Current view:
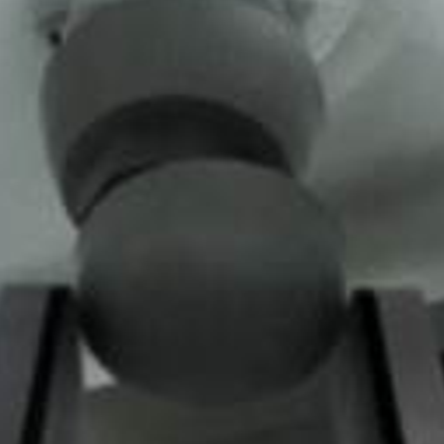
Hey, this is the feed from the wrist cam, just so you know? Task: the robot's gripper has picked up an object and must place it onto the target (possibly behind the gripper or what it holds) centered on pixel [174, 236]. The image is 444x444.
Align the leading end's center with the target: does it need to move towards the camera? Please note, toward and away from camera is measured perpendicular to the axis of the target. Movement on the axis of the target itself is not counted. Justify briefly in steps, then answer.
Leading end at (210, 269), target at (174, 236)
Gap along the axis ≈ 10.9 mm
Pushed straight on, it lands at (211, 203)
Its miss has a component of 33.9 px towards the camera
Scale that way ≈ 6.25 px/mm
Offset = 33.9 / 6.25 = 5.4 mm
Answer: no

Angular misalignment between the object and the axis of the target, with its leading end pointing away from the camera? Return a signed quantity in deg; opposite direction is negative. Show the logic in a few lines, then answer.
If it were straight, the object would be seen about 45° from end-on
It's seen about 44° from end-on
Its tail end leans 45 - 44 = 1° towards the camera, so its leading end points away from the camera
Answer: 1

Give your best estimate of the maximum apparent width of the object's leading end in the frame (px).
274

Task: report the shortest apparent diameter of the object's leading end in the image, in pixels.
198

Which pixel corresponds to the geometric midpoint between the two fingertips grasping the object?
(208, 330)

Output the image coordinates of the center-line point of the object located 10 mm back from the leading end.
(209, 336)

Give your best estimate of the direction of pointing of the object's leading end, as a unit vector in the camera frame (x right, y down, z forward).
[0.03, -0.71, 0.71]

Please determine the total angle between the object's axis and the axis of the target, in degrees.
1
